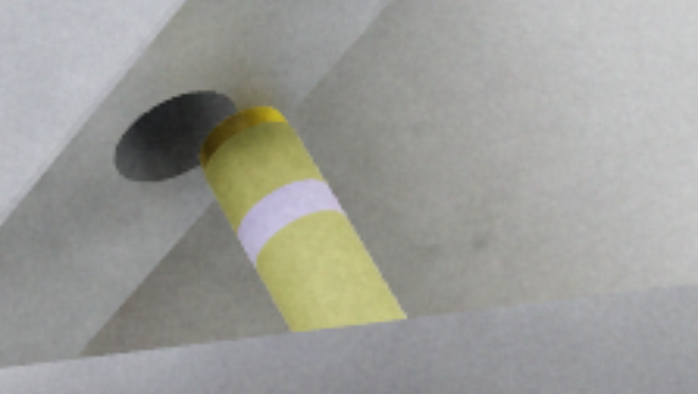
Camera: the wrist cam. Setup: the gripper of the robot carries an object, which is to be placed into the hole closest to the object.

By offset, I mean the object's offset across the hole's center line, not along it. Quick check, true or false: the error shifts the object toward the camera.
False

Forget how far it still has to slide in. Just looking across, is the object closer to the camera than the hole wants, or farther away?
farther away

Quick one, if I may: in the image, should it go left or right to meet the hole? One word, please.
left

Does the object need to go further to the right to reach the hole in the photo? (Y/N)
N

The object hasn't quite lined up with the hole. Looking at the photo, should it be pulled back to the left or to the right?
It should be pulled back to the left.
